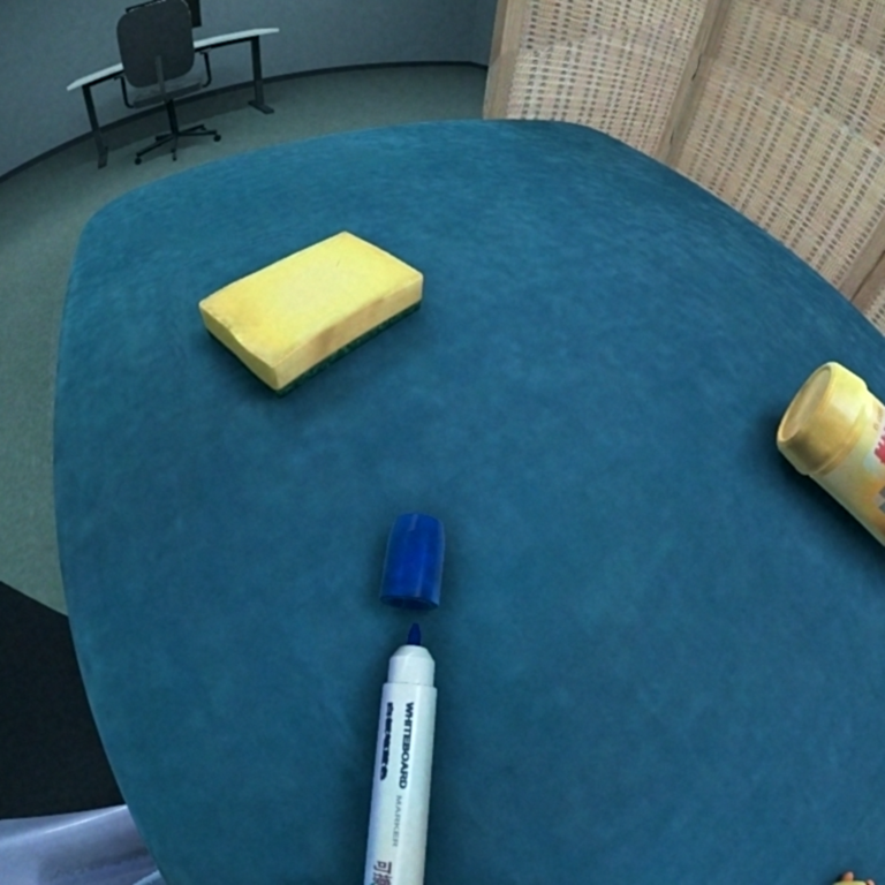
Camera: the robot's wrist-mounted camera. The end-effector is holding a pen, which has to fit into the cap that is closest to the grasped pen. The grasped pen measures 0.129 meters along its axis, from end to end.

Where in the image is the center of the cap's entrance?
(408, 604)
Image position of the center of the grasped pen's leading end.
(415, 624)
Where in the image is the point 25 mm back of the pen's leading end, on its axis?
(408, 703)
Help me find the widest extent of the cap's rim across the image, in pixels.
43 px
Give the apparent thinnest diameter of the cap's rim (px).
10 px
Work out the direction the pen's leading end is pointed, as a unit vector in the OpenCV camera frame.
[0.06, -0.76, 0.65]
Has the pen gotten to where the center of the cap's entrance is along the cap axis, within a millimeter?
no
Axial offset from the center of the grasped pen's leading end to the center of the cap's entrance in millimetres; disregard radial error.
7 mm
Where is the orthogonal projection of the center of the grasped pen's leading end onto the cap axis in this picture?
(405, 625)
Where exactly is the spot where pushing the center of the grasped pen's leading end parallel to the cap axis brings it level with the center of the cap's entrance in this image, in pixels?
(418, 602)
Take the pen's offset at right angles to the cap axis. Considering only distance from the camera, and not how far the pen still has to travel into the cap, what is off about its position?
It is too close to the camera
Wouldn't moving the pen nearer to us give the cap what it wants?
No
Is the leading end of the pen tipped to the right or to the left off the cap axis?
left
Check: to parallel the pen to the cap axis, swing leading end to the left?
no
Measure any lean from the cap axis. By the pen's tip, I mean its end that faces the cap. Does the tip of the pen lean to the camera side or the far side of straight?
It leans to the far side, by 6°.
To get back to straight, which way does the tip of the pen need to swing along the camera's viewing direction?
Toward the camera
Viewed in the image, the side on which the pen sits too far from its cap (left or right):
Right
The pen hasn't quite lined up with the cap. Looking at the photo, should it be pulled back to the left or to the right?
It should be pulled back to the left.
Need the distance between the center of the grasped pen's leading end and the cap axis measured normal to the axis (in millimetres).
5 mm
